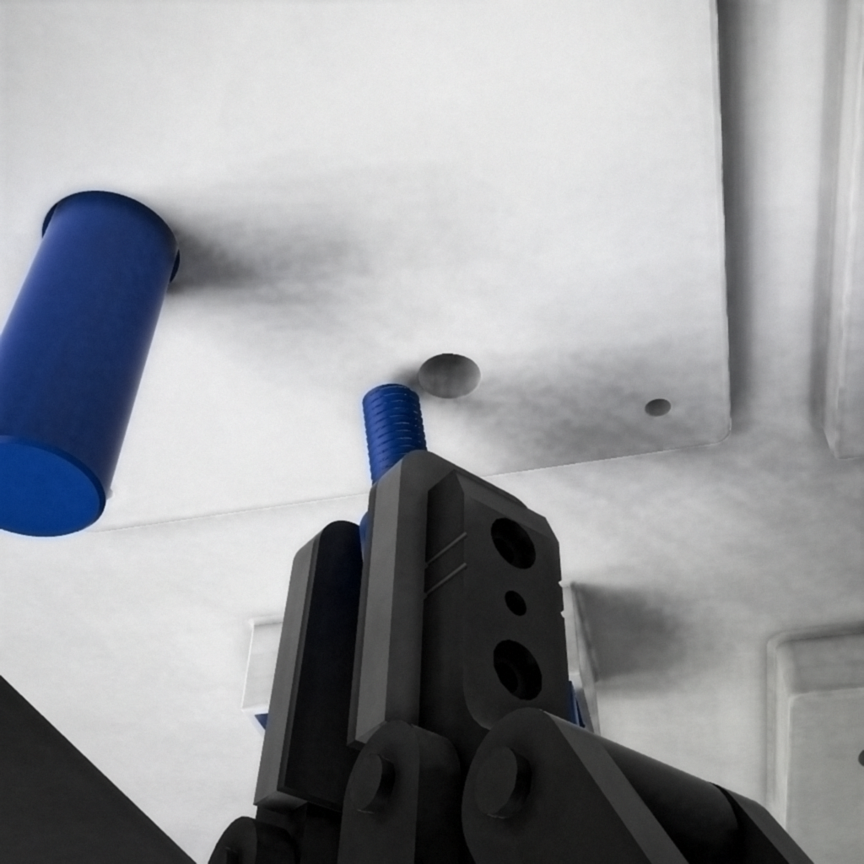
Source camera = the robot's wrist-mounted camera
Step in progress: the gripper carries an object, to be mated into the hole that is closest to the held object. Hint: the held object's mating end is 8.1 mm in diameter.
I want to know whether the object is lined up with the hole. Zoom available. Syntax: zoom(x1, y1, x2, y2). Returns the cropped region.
zoom(230, 280, 530, 580)
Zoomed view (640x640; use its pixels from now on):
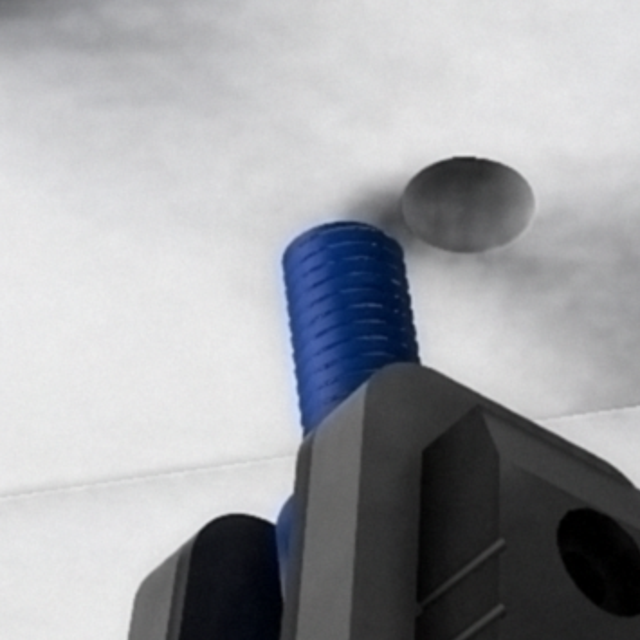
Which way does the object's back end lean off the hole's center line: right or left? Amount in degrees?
Right, 8 deg
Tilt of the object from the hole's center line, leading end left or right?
Left
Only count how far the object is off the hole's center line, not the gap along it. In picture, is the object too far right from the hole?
No
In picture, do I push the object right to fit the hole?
Yes
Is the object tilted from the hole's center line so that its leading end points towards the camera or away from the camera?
Towards
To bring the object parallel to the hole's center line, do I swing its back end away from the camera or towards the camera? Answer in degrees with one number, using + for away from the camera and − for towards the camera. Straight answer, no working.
-7
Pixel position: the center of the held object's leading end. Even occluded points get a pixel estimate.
(342, 256)
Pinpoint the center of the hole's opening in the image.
(468, 206)
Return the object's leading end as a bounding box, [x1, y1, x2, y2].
[281, 218, 402, 293]
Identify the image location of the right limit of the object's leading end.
(403, 251)
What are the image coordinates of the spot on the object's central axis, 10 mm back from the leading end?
(359, 378)
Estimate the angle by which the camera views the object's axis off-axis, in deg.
52 deg
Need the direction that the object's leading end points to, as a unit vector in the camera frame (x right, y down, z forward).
[-0.13, -0.80, 0.59]
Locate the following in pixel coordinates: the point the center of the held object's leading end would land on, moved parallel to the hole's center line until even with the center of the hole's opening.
(344, 207)
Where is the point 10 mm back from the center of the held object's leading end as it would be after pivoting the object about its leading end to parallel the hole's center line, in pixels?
(336, 368)
